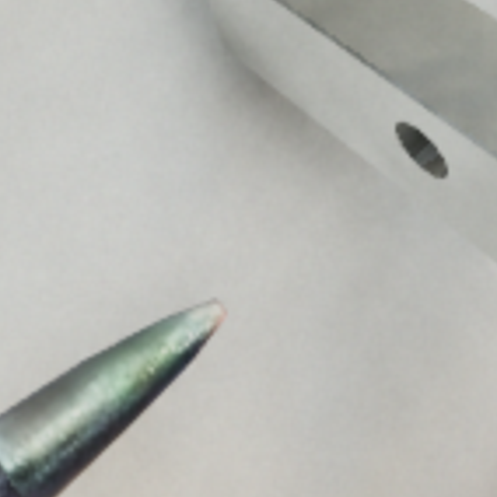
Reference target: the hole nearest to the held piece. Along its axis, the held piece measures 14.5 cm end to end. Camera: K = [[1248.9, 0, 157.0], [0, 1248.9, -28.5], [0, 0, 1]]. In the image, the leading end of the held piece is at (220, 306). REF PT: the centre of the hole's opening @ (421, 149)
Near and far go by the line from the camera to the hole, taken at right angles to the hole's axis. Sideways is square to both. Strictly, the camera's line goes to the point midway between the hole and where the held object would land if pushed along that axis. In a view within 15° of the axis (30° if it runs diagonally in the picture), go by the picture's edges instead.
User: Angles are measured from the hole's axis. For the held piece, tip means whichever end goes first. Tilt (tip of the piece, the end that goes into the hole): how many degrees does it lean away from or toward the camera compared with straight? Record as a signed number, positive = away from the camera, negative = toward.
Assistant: 8°
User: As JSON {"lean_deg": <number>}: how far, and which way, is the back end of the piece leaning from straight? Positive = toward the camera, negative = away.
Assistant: {"lean_deg": 8}
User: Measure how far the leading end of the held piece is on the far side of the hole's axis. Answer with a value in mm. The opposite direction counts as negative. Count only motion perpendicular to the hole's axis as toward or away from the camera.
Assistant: 0.8
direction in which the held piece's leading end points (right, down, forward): [0.77, -0.48, 0.42]
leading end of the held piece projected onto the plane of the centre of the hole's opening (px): (414, 145)
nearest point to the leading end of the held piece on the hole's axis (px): (226, 312)
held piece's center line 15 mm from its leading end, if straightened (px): (113, 395)
